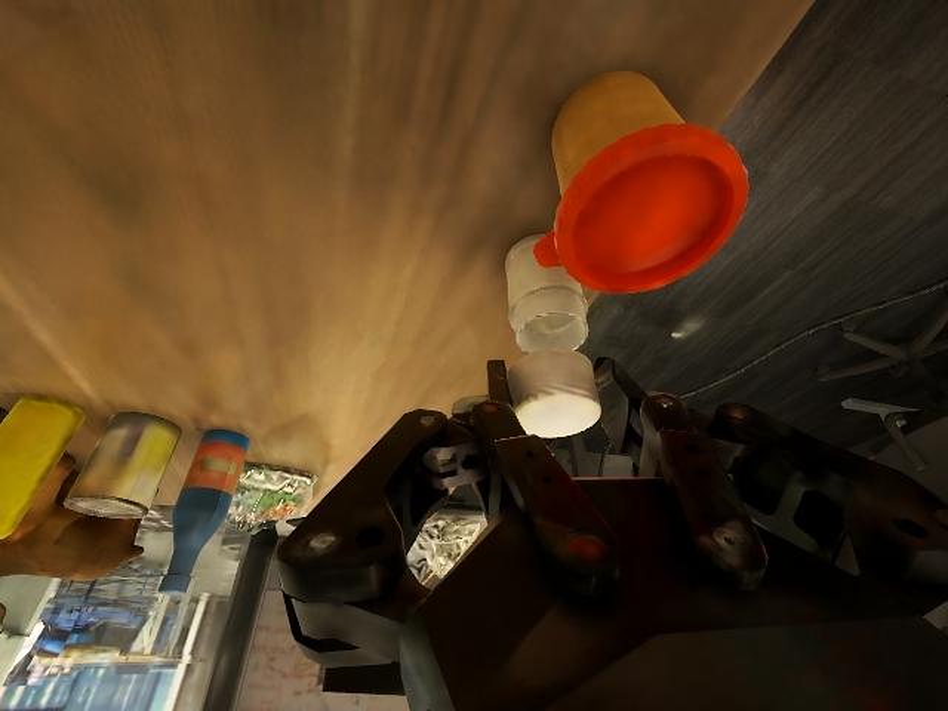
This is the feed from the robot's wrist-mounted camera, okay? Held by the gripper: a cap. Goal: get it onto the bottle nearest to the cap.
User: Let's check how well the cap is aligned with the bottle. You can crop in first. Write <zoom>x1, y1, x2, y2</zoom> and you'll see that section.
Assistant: <zoom>420, 270, 620, 470</zoom>
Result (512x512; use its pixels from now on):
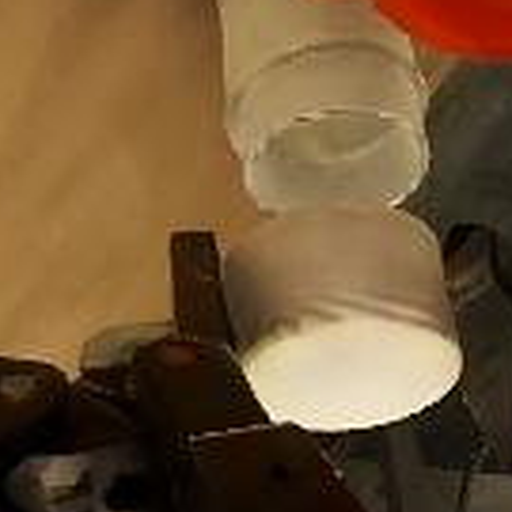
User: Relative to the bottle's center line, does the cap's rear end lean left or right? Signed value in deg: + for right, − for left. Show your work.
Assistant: Leading end at (329, 267)
20 mm back along its center line: (348, 384)
If it were straight, that would be at (347, 384)
The difference has a component of 0.5 px right
At about 7.17 px/mm, that's 0.5 / 7.17 = 0.1 mm
Its rear end leans asin(0.1 / 20) = 0° that way
Answer: 0
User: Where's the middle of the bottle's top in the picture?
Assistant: (336, 171)
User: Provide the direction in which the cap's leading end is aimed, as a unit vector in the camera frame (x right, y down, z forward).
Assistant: [-0.02, -0.80, 0.60]
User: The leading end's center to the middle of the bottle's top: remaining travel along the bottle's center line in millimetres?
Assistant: 16.9 mm
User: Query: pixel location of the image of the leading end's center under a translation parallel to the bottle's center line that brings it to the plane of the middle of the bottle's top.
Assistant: (315, 181)
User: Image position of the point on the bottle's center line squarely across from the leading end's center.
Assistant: (351, 258)
